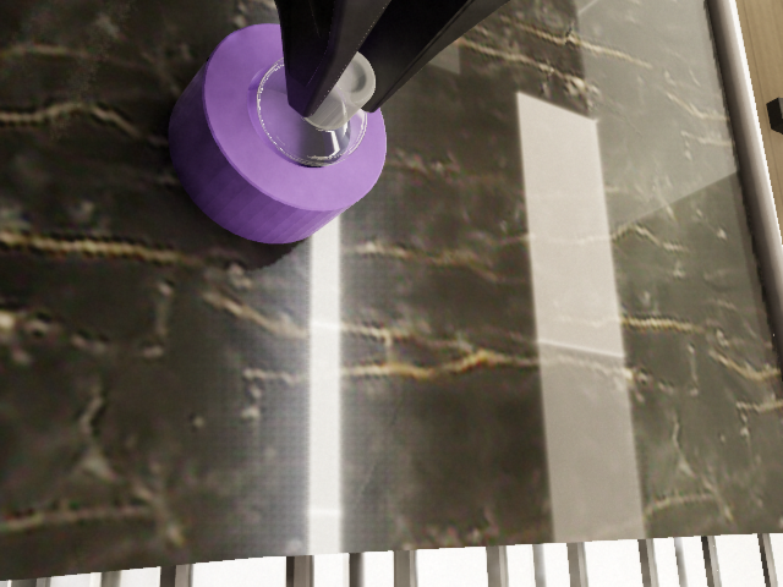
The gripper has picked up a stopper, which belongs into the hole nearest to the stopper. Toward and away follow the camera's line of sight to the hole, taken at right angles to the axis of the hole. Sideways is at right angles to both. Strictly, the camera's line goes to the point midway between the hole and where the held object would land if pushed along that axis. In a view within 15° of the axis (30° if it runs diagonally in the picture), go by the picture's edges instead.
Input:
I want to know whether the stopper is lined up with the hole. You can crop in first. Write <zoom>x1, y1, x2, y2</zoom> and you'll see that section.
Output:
<zoom>150, 10, 370, 230</zoom>
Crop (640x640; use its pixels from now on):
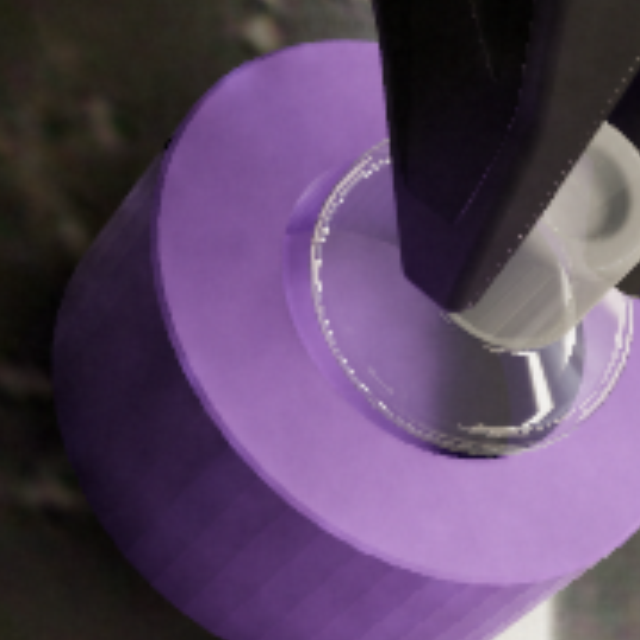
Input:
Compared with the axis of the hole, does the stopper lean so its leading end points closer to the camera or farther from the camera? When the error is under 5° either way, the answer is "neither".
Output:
farther
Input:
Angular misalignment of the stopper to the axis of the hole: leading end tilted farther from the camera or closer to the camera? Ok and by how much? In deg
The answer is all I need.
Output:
9° farther
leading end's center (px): x=464, y=300
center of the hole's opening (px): x=438, y=304
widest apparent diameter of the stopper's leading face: 342 px
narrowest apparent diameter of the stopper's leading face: 281 px
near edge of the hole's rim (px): x=343, y=398
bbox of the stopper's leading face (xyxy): [305, 144, 615, 459]
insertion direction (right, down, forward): [-0.54, 0.30, 0.79]
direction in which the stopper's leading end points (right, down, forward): [-0.47, 0.20, 0.86]
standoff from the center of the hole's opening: 4.2 mm
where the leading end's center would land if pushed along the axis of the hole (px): x=447, y=317
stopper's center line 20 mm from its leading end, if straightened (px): x=552, y=213
